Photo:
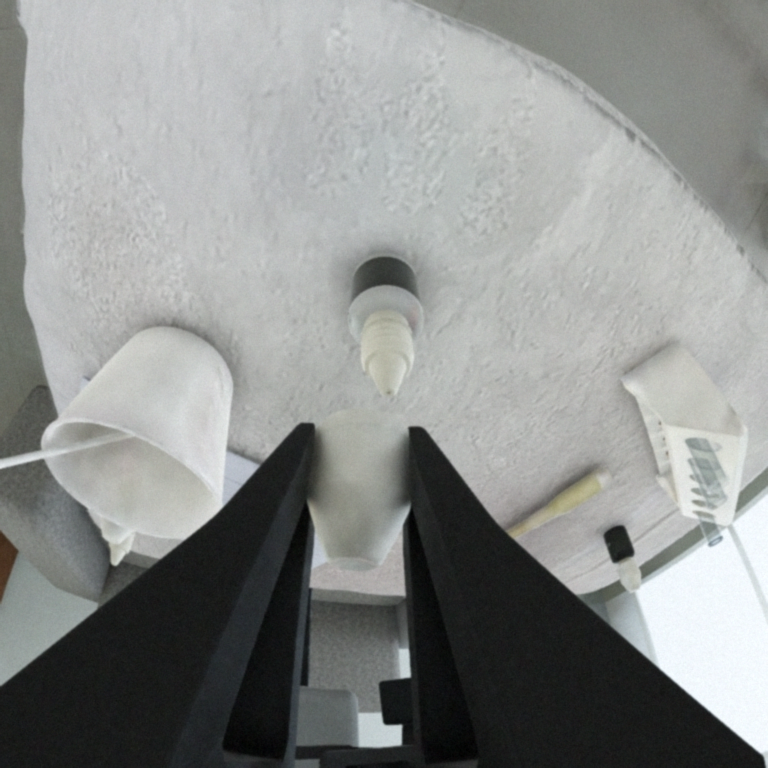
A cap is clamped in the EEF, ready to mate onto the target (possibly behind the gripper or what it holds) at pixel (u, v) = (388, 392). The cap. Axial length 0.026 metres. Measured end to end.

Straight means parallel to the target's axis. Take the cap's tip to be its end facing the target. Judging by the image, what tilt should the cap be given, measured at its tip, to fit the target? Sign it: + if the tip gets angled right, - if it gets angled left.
-5°
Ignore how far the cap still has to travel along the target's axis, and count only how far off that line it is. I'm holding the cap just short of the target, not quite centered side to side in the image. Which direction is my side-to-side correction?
Rightward.
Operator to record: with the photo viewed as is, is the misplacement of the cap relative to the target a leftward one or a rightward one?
Leftward
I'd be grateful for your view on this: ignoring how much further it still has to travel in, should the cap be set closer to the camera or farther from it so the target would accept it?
farther
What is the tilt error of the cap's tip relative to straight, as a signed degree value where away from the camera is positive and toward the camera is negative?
-4°
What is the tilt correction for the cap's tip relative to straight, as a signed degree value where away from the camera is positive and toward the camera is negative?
+4°
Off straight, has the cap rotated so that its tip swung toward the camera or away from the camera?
Toward the camera
